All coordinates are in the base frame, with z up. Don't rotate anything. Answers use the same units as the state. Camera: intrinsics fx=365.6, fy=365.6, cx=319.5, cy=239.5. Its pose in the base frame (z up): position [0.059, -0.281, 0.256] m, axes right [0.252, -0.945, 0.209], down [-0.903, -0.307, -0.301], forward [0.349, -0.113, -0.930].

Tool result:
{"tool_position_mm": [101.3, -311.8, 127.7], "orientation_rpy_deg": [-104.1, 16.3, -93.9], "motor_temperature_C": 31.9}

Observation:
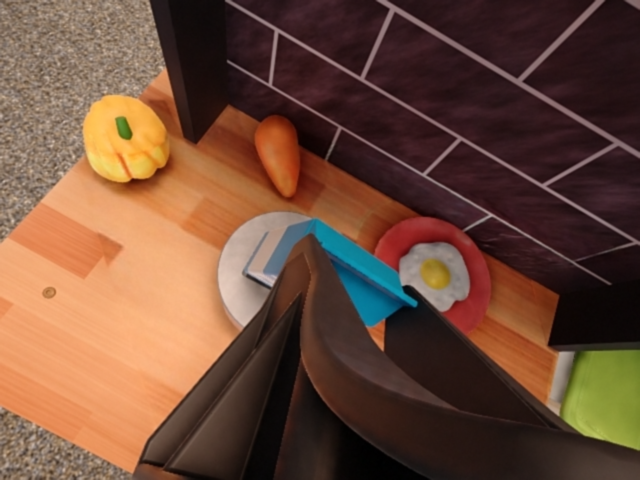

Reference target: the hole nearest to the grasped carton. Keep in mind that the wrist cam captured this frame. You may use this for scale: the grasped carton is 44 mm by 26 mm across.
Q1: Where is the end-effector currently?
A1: [101.3, -311.8, 127.7]
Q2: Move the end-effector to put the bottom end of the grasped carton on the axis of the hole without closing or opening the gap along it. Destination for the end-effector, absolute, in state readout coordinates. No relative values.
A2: [101.7, -312.1, 127.7]
